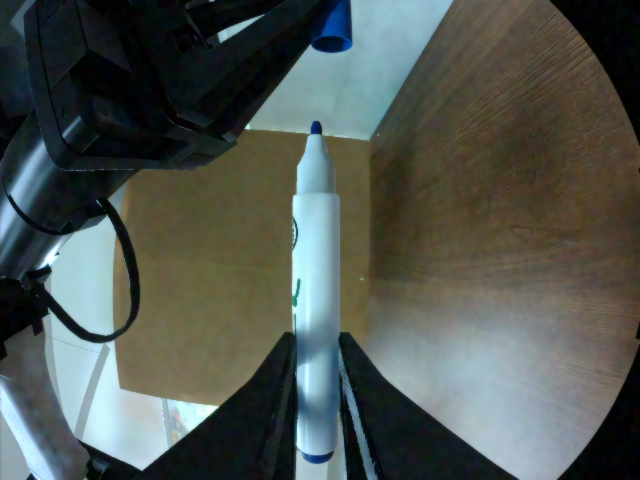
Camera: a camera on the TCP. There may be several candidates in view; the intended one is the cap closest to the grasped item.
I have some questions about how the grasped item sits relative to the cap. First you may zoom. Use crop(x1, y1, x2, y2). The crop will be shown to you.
crop(220, 0, 410, 190)
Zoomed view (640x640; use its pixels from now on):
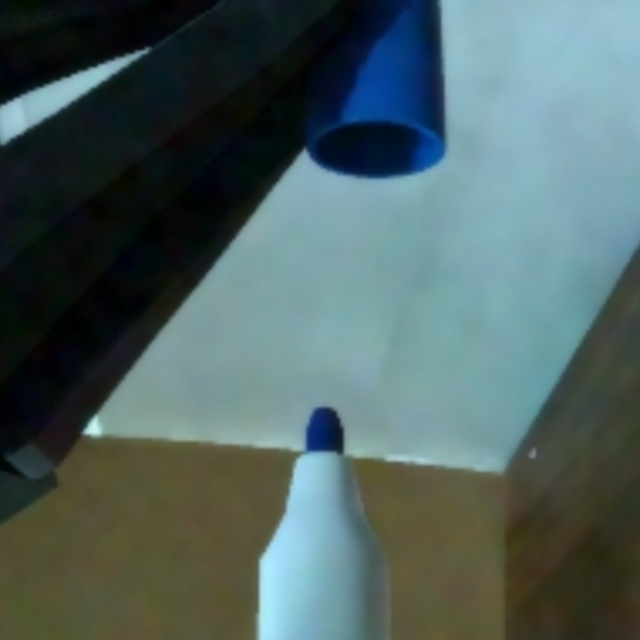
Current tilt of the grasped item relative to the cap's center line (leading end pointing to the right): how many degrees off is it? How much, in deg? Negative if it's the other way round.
-0.6
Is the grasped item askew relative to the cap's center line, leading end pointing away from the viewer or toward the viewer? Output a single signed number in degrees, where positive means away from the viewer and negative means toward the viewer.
13.4
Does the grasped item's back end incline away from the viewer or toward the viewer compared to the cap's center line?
toward
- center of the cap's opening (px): x=376, y=150
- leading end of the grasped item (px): x=324, y=406
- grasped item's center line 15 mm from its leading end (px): x=324, y=540
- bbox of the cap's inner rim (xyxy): [314, 122, 437, 175]
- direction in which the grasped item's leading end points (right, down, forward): [0.00, -1.00, 0.02]
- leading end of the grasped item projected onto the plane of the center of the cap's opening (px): x=327, y=151
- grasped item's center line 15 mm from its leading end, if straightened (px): x=323, y=546
